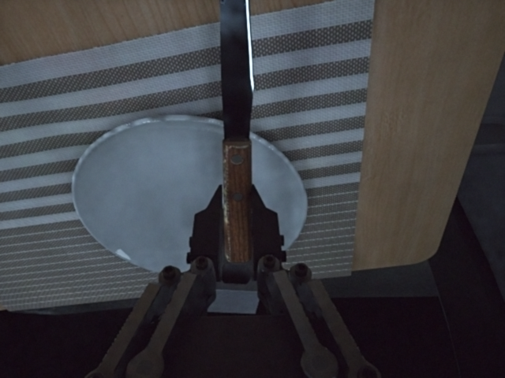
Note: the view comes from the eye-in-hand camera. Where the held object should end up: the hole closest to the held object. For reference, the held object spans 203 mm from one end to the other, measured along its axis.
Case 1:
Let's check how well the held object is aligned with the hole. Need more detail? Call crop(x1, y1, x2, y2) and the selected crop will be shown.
crop(170, 180, 310, 320)
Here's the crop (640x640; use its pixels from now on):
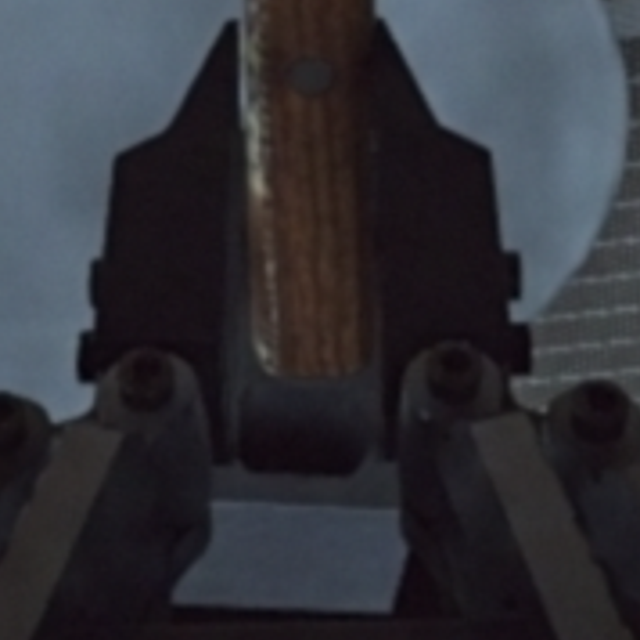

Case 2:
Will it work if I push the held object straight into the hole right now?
Not yet. Tilt the held object's rear end 7° right, pivoting on its leading end. Shift the held object 3 mm away from the camera. Then slide it straight in.
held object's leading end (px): (315, 352)
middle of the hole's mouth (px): (299, 429)
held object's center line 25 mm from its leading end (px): (314, 245)
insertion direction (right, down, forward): [-0.14, 0.73, 0.67]
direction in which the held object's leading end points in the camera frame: [-0.02, 0.75, 0.66]
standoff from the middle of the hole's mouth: 27 mm
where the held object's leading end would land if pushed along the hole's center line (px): (298, 447)
